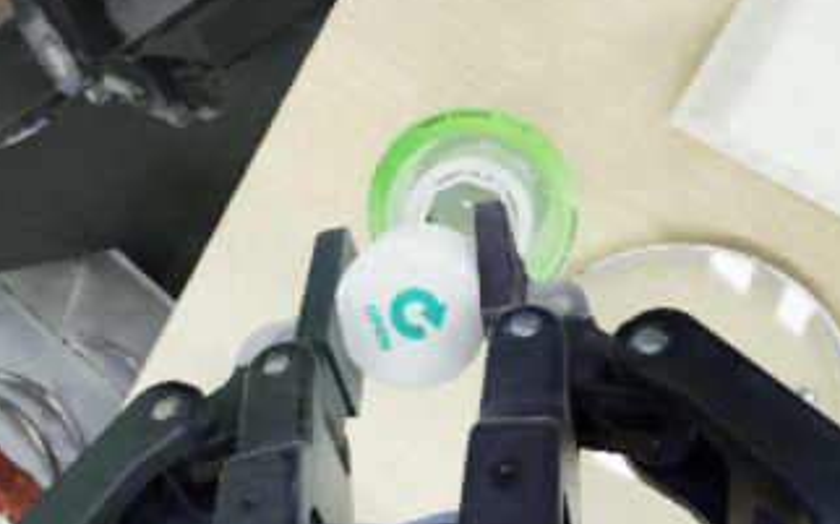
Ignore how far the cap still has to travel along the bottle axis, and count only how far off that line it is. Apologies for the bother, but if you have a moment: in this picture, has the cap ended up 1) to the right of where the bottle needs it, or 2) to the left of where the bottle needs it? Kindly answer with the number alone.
2

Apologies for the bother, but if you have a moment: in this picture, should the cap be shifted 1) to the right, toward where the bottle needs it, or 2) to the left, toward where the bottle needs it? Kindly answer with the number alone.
1

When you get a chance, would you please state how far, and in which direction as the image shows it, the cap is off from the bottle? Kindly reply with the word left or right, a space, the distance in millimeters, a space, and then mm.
left 8.6 mm

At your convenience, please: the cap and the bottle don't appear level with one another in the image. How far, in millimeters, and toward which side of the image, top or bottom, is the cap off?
Toward the bottom, 12.7 mm

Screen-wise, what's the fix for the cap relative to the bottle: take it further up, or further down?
Take it further up on the screen.

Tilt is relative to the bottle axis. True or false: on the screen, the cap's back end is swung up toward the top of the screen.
False

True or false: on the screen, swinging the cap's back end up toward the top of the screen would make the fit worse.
False
